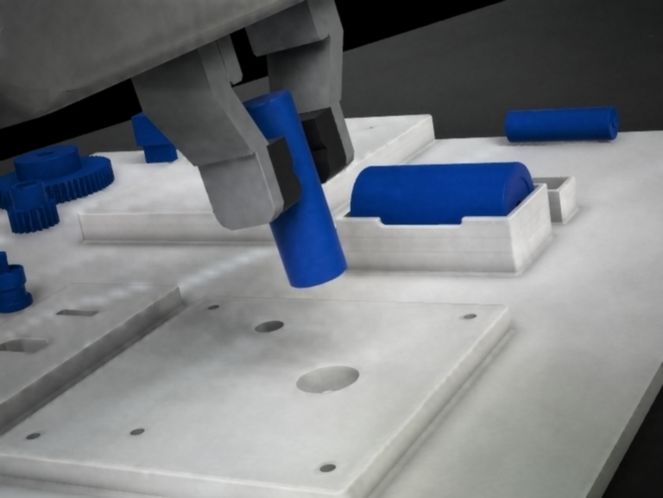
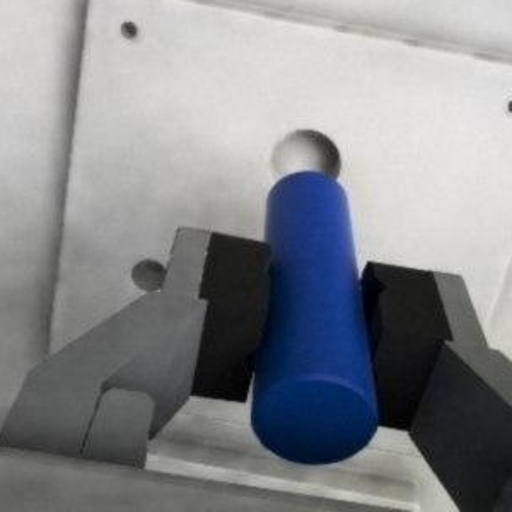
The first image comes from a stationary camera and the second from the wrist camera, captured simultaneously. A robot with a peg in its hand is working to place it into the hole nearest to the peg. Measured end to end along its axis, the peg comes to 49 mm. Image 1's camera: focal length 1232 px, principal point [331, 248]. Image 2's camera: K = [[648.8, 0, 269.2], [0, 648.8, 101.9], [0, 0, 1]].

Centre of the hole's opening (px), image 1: [327, 378]
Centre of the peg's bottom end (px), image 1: [319, 276]
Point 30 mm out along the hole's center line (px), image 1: [309, 275]
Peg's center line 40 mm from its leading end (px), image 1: [271, 133]
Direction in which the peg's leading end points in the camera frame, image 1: [0.30, 0.92, 0.25]
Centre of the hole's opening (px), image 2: [304, 164]
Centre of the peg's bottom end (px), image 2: [307, 205]
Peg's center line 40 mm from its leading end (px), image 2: [312, 367]
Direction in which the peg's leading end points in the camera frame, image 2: [0.03, -0.41, 0.91]
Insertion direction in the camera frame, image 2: [0.04, -0.27, 0.96]
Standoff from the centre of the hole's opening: 29.5 mm
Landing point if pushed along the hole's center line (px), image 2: [304, 153]
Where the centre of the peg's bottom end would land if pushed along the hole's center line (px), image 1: [337, 378]
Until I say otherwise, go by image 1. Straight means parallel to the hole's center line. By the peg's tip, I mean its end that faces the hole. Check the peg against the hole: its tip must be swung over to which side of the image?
Left
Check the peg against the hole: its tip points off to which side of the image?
Right
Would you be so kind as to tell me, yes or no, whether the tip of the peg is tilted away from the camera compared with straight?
No
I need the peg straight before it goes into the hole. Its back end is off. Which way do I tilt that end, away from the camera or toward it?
Toward the camera.
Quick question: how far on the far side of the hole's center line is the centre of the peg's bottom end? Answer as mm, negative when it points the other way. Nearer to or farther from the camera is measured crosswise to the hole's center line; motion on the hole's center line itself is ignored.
-1.0
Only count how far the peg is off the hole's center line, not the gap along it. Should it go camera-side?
No.
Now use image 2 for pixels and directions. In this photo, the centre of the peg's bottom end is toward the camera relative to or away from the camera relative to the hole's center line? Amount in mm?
Toward, 2.8 mm
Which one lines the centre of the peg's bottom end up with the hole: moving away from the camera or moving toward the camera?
Away
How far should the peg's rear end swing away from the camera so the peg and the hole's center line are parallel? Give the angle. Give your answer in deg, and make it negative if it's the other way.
-8.8
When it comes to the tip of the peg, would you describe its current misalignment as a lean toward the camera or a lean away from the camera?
Toward
